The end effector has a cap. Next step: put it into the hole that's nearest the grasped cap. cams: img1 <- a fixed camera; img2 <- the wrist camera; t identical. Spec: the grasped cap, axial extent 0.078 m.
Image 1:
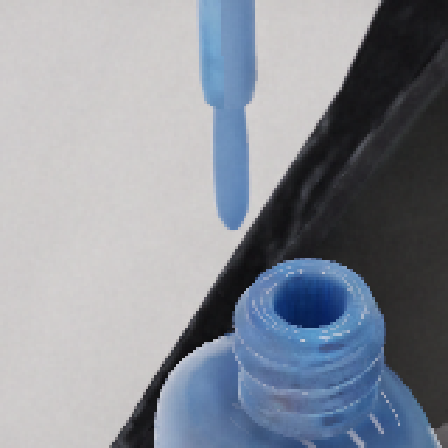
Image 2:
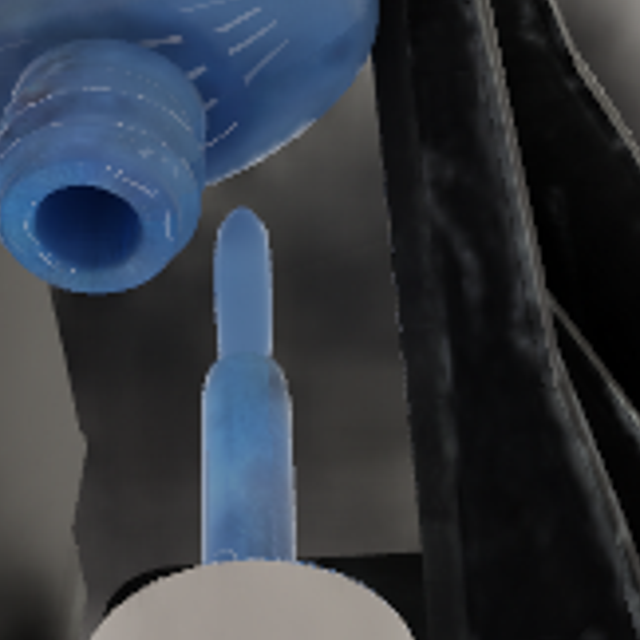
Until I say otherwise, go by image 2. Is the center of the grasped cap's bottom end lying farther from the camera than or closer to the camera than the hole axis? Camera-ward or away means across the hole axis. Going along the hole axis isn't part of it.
closer

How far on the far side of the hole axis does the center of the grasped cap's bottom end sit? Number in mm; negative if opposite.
-4.3

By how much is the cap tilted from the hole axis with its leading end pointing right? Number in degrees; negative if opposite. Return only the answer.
-5

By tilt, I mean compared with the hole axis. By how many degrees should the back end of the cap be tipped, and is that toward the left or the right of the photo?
5°, toward the left.

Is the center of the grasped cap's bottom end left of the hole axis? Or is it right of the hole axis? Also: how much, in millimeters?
8.7 mm right

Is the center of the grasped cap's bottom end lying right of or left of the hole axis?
right
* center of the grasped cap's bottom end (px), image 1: (232, 225)
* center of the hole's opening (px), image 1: (310, 300)
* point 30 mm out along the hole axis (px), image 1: (315, 27)
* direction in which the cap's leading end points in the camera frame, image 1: [0.00, 0.77, 0.64]
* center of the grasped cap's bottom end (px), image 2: (241, 216)
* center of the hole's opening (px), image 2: (87, 228)
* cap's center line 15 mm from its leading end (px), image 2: (245, 399)
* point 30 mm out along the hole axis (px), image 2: (20, 610)
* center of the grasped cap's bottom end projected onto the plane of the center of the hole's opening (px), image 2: (244, 195)
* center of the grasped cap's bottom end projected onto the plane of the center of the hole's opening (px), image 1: (232, 241)

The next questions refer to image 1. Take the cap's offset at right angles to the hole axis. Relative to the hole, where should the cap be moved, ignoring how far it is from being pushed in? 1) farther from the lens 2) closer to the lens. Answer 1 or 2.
2

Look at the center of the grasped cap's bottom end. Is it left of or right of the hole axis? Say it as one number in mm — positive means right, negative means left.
-6.6

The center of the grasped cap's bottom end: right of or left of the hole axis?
left
